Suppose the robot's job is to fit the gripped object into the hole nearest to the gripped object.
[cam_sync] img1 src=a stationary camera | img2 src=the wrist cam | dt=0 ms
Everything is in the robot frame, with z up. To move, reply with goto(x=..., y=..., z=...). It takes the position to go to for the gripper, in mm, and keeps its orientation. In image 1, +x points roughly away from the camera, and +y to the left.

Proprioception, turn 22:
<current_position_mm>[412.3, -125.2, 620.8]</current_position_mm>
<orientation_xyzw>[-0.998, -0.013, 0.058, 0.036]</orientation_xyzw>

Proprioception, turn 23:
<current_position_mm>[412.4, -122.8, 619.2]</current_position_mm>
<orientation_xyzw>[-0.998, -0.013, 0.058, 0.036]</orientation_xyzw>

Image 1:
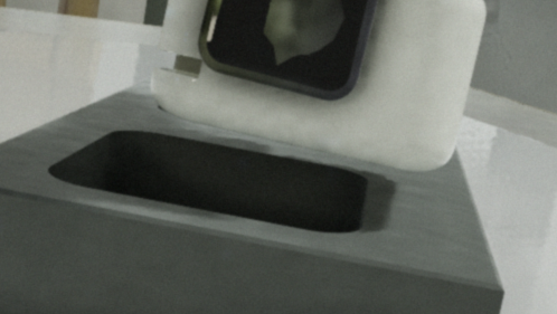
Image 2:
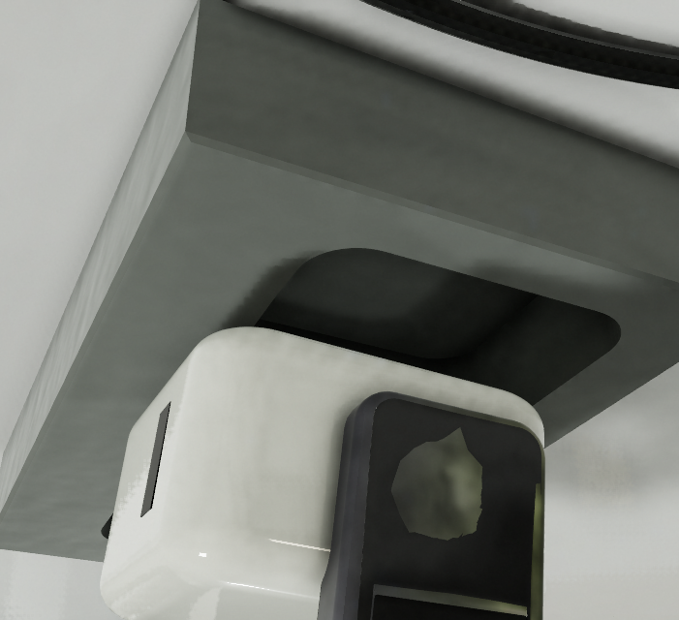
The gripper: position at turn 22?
[412.3, -125.2, 620.8]
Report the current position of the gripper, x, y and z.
[412.4, -122.8, 619.2]
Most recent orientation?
[-0.998, -0.013, 0.058, 0.036]
